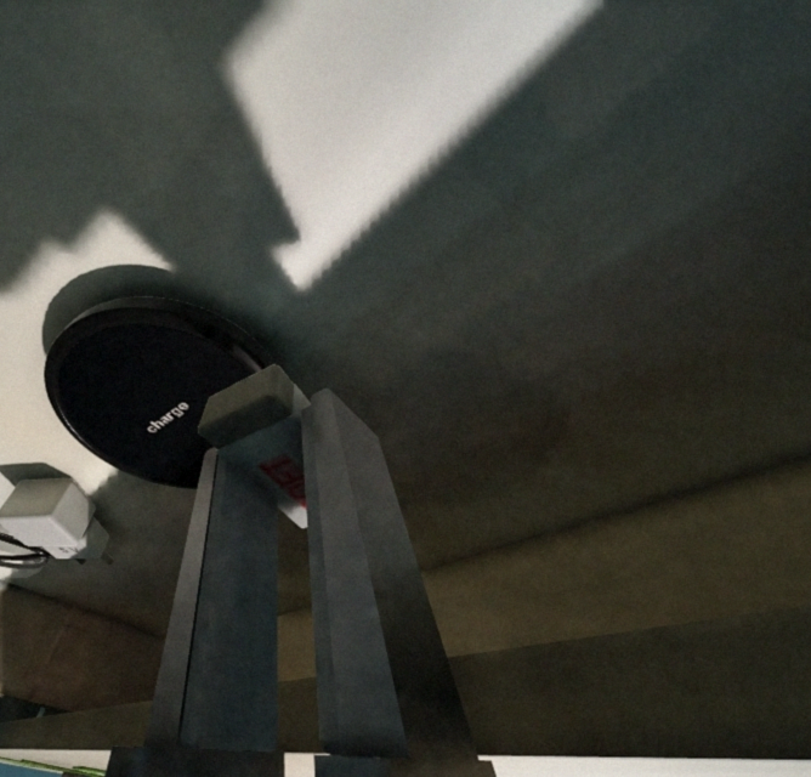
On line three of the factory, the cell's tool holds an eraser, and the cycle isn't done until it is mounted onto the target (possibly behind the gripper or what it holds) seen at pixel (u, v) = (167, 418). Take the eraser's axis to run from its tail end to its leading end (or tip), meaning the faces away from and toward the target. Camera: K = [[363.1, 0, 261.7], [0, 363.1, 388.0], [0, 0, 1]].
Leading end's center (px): (289, 435)
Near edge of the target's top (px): (182, 314)
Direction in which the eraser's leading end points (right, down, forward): [0.10, -0.59, 0.80]
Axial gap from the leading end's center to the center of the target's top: 29.0 mm
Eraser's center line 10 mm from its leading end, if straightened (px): (287, 469)
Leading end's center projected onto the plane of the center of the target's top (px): (294, 365)
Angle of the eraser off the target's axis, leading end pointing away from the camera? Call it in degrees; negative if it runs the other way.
3
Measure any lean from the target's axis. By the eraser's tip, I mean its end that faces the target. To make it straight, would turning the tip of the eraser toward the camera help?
Yes
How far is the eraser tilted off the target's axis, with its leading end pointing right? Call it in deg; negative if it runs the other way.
1
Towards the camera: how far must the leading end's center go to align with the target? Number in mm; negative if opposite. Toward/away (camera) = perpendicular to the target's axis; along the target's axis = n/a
-38.3
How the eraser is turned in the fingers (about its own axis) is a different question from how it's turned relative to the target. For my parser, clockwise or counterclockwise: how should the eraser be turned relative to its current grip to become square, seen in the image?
counterclockwise
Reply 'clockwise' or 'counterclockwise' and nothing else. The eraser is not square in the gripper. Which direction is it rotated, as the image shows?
clockwise
